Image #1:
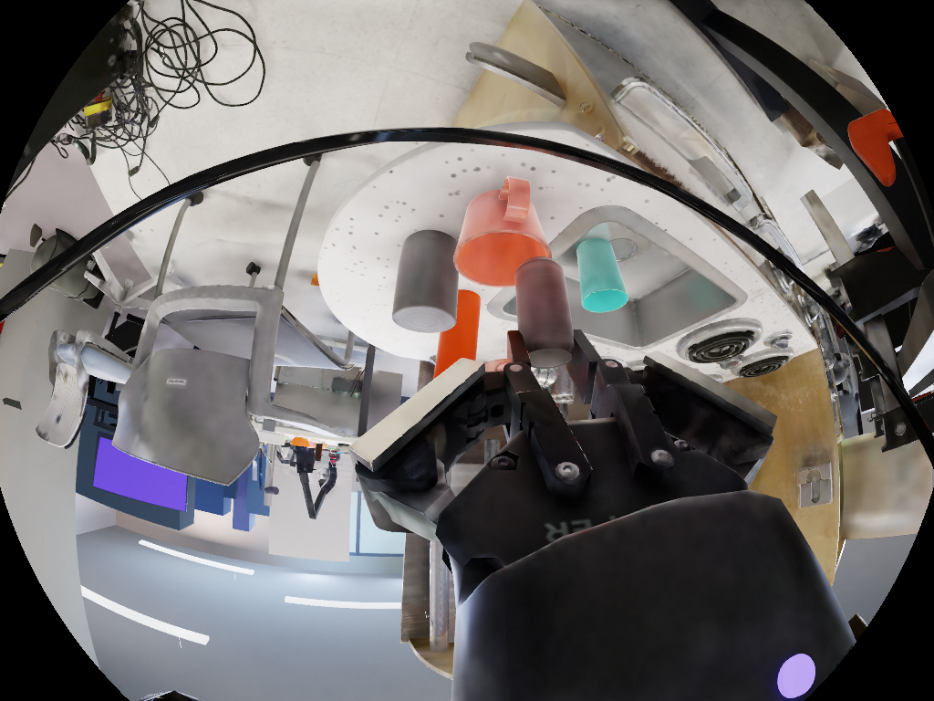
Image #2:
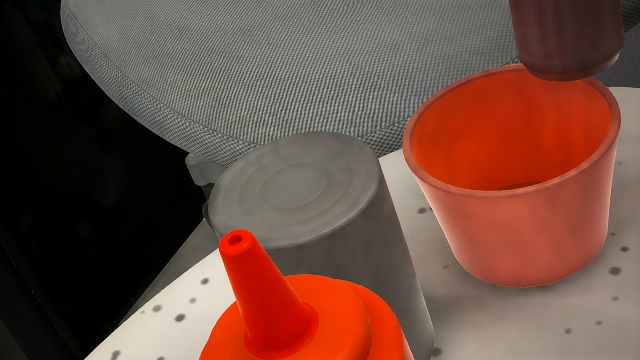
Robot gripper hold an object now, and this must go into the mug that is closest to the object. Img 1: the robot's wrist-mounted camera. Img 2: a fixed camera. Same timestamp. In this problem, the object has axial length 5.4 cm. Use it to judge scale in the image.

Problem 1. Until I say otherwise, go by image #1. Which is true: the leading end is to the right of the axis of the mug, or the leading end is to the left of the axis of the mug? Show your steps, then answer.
Leading end at [538, 270], mug at [502, 262]
Gap along the axis ≈ 11.1 mm
Pushed straight in, it lands at [537, 254]
Its miss has a component of 34.8 px to the right
Scale that way ≈ 1.71 px/mm
Offset = 34.8 / 1.71 = 20.4 mm
=> Right
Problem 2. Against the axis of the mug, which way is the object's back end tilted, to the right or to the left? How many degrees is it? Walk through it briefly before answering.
Leading end at [538, 270]
50 mm back along its center line: [547, 351]
If it were straight, that would be at [545, 355]
The difference has a component of 1.7 px to the right
At about 2.04 px/mm, that's 1.7 / 2.04 = 0.8 mm
Its back end leans asin(0.8 / 50) = 1° that way, so its leading end points to the left
=> 1 deg right
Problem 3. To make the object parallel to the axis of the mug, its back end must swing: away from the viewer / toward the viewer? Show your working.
If it were straight, the object would be seen about 56° from end-on
It's seen about 50° from end-on
Its back end leans 56 - 50 = 6° toward the viewer, so its leading end points away from the viewer
=> Away
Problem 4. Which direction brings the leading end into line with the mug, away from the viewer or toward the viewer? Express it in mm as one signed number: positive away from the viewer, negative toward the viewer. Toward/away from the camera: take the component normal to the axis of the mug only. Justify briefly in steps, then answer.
Image #1: leading end at [538, 270], mug at [502, 262]
Image #2: leading end at [572, 59], mug at [507, 124]
Let g be the gap along the axis, d the offset away from image #1's camera, and s the offset to the right in image #1
s ≈ 20.3 mm
In image #1 it looks 4.8 mm out along the axis: 0.81 g + 0.59 d - 0.04 s = 4.8
In image #2 it looks 13.7 mm out along the axis: 0.81 g - 0.59 d + 0.06 s = 13.7
Solving: g = 11.2 mm, d = -5.8 mm
=> 5.8
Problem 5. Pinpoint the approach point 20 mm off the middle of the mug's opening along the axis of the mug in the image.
[503, 291]
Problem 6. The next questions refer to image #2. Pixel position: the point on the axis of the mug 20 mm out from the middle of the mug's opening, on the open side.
[496, 62]
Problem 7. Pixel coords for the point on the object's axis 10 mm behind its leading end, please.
[567, 25]
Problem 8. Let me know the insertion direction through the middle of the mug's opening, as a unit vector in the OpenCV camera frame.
[0.27, 0.76, 0.59]
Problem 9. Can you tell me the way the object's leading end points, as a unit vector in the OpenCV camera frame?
[0.26, 0.81, 0.52]
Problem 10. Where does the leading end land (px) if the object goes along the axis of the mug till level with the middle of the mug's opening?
[576, 93]
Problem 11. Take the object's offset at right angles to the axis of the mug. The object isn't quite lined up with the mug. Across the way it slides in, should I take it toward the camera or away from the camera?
toward
